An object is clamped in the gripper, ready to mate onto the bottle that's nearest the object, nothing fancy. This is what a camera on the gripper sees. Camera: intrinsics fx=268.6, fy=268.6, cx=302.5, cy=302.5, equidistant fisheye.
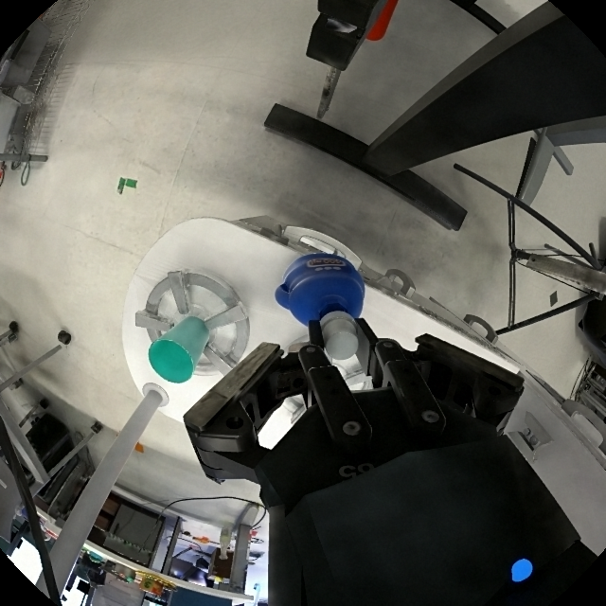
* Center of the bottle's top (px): [333, 316]
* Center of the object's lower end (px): [336, 328]
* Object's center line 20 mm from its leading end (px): [341, 343]
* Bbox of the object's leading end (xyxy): [317, 310, 355, 345]
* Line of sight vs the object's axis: 26°
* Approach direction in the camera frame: [-0.01, -0.34, 0.94]
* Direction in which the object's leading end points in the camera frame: [-0.01, -0.34, 0.94]
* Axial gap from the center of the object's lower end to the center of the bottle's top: 6.4 mm
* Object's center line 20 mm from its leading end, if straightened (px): [341, 343]
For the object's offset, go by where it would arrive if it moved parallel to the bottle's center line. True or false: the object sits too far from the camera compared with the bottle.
True
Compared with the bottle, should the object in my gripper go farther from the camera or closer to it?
It should go closer to the camera.
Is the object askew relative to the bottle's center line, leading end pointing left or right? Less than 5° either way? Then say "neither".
neither
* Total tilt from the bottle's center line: 0°
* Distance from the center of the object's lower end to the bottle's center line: 5.9 mm
